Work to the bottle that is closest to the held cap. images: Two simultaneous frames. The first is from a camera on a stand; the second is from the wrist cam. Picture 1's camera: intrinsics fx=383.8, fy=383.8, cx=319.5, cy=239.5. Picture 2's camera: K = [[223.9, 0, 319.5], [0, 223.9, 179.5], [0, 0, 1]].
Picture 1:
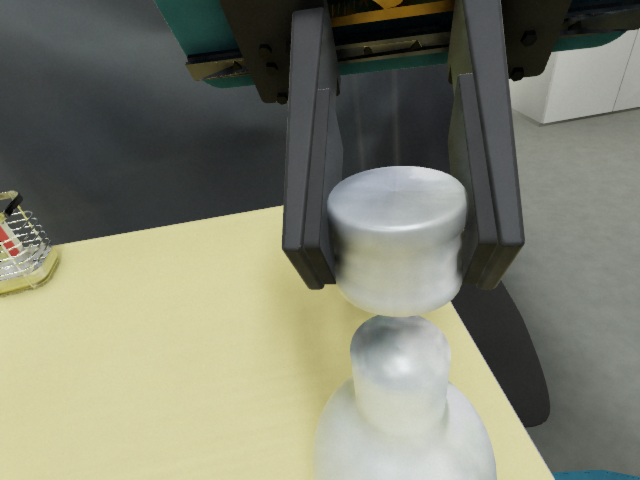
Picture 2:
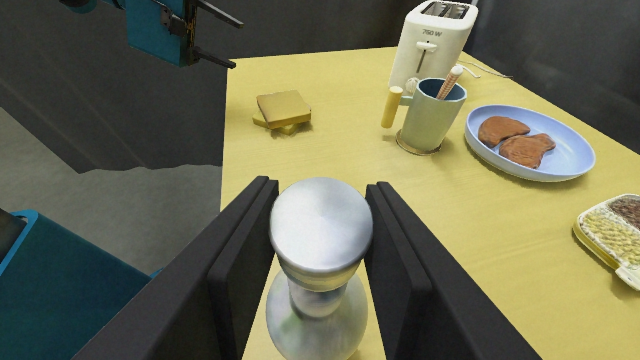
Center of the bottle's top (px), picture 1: (399, 348)
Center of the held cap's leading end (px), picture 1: (396, 277)
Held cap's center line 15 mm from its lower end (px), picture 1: (395, 222)
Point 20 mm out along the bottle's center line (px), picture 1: (398, 295)
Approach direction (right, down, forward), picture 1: [0.13, 0.80, 0.58]
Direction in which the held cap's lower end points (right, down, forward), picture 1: [0.13, 0.84, 0.53]
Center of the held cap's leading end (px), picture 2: (319, 246)
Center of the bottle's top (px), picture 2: (317, 271)
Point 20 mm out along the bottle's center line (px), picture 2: (318, 253)
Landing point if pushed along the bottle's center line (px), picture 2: (318, 272)
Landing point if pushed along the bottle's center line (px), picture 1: (397, 347)
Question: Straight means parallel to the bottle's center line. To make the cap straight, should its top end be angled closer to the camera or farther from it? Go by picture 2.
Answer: It should be angled farther from the camera.
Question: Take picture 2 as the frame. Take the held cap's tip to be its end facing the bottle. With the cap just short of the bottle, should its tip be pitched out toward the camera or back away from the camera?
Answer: Out toward the camera
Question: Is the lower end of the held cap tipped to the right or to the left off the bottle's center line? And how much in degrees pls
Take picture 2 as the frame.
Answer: 0°
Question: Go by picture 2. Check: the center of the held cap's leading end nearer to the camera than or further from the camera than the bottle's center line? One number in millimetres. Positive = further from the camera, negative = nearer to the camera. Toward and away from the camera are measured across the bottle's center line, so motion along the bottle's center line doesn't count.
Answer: -0.1
